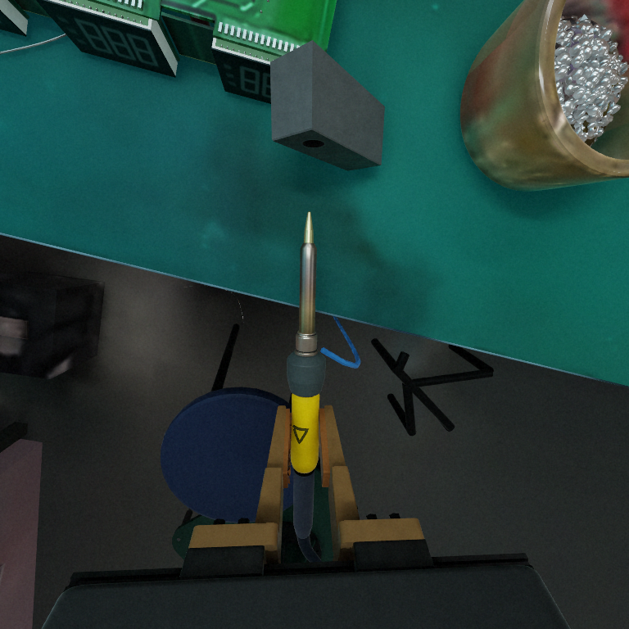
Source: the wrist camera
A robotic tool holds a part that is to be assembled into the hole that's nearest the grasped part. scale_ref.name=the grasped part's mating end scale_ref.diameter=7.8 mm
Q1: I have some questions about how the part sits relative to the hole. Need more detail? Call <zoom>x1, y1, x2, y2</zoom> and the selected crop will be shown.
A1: <zoom>220, 100, 390, 270</zoom>
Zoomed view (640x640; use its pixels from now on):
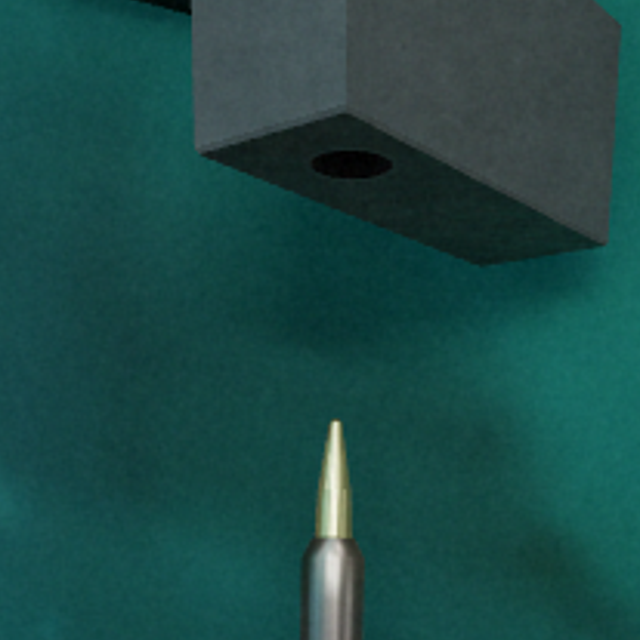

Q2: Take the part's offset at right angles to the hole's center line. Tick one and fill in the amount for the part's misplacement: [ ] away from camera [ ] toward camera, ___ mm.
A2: Away from camera, 2.1 mm

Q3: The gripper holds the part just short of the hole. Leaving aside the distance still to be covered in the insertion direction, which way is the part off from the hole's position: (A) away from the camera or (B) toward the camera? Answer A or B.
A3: A
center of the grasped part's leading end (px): [335, 418]
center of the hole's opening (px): [351, 165]
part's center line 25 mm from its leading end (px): [331, 630]
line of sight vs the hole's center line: 73°
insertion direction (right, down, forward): [0.01, -0.97, -0.24]
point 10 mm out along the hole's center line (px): [350, 263]
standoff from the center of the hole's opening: 26.4 mm
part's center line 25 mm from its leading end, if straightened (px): [334, 630]
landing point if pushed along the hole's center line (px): [337, 171]
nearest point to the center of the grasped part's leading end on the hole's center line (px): [348, 416]
